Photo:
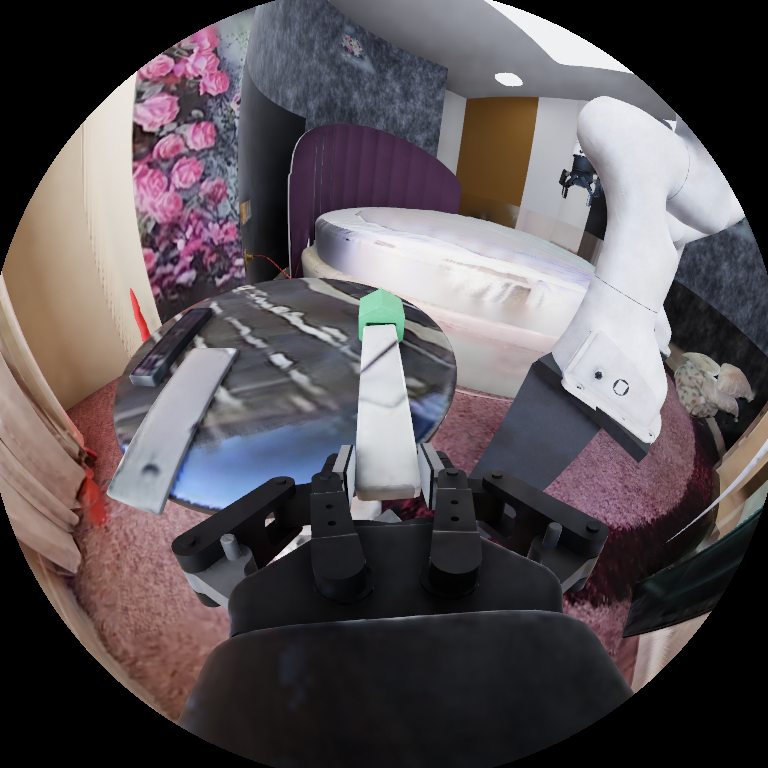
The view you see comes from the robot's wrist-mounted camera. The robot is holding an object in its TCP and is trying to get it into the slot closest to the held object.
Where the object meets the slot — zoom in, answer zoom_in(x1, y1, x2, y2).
zoom_in(300, 290, 440, 430)
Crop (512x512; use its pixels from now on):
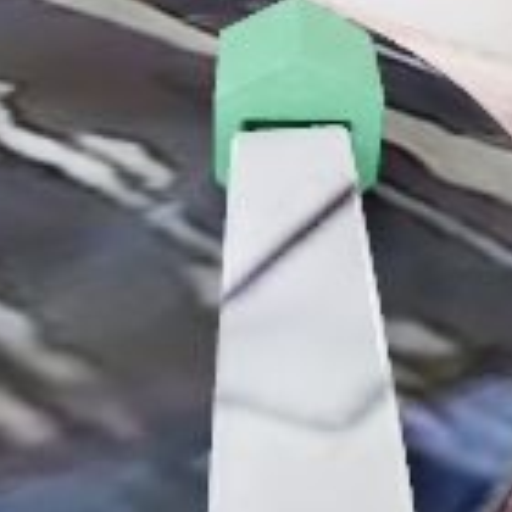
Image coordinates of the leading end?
x=291, y=146
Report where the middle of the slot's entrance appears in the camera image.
x=298, y=140
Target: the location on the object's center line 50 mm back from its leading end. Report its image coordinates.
x=295, y=221
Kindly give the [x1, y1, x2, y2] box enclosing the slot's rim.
[239, 118, 358, 161]
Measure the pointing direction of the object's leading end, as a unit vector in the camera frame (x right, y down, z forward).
[-0.04, -0.58, 0.82]
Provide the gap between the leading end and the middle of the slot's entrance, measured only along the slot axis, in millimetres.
4 mm
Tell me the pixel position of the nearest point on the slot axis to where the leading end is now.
x=298, y=146
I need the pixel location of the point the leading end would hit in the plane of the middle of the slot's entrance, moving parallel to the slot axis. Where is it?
x=290, y=140
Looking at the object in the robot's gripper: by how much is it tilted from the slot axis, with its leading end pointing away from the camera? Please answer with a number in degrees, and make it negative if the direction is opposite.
+6
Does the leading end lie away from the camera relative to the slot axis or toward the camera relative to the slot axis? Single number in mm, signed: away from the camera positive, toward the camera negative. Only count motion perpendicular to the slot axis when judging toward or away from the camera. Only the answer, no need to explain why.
0
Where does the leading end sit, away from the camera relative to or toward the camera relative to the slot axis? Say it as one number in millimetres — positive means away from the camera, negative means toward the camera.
0
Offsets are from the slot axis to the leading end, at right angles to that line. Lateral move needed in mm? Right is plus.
2 mm
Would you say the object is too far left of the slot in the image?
Yes
